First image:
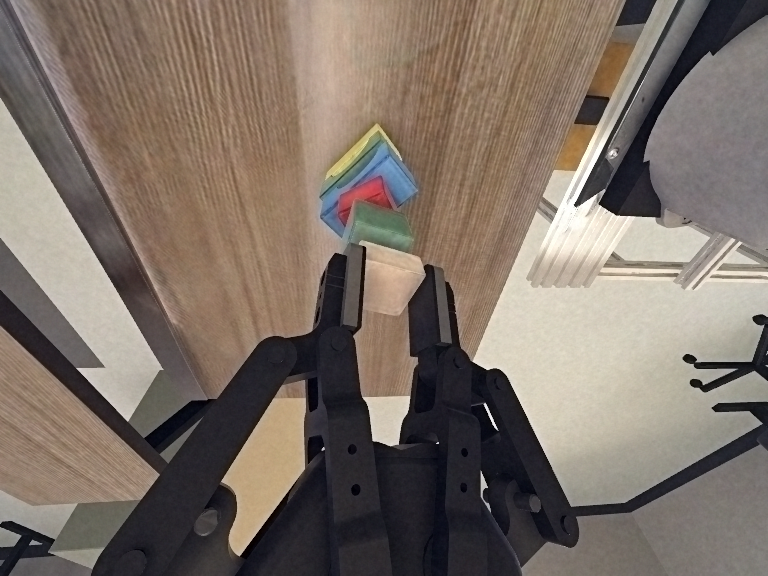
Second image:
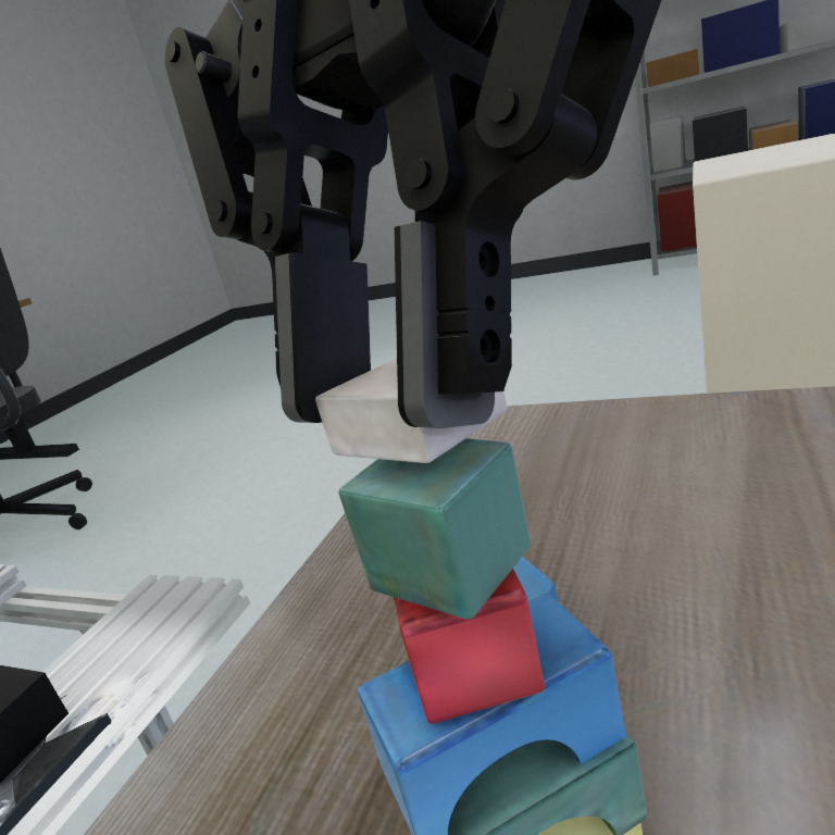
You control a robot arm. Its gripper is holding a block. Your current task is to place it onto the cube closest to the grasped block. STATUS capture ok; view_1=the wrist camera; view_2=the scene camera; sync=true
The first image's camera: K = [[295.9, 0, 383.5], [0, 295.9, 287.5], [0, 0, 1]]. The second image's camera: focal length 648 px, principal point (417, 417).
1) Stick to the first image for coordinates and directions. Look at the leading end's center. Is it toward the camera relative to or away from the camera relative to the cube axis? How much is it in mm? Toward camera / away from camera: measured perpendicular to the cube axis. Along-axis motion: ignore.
5.6 mm away
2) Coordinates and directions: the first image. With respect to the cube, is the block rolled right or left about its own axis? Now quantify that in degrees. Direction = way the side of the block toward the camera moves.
3° right
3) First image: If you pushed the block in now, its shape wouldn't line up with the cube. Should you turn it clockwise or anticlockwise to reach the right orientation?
Turn it anticlockwise.
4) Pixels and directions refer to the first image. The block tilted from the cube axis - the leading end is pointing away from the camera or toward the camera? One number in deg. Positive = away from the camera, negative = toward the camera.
-5
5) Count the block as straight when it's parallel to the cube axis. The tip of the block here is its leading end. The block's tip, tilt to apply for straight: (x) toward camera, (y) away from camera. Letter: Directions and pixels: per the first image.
y
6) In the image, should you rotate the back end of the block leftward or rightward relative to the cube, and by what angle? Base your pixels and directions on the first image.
Leftward, 2°
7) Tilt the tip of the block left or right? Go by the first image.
Right
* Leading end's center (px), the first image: (379, 270)
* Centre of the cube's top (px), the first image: (375, 255)
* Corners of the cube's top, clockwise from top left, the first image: (354, 220), (415, 238), (393, 285), (337, 271)
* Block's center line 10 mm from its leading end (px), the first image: (381, 284)
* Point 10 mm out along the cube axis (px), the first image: (376, 267)
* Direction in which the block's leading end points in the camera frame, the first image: [-0.12, -0.68, 0.72]
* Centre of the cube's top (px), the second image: (424, 464)
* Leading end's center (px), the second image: (420, 434)
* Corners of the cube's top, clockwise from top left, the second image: (332, 489), (410, 430), (514, 440), (442, 509)
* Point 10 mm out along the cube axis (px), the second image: (413, 424)
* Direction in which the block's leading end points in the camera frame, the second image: [0.25, 0.93, 0.29]
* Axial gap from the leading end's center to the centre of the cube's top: 5.1 mm
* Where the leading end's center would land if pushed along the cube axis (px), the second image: (425, 453)
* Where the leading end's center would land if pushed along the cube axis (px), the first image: (378, 264)
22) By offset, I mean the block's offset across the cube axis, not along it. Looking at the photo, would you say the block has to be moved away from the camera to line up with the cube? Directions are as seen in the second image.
No
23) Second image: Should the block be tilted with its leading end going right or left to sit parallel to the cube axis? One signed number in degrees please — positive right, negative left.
-1
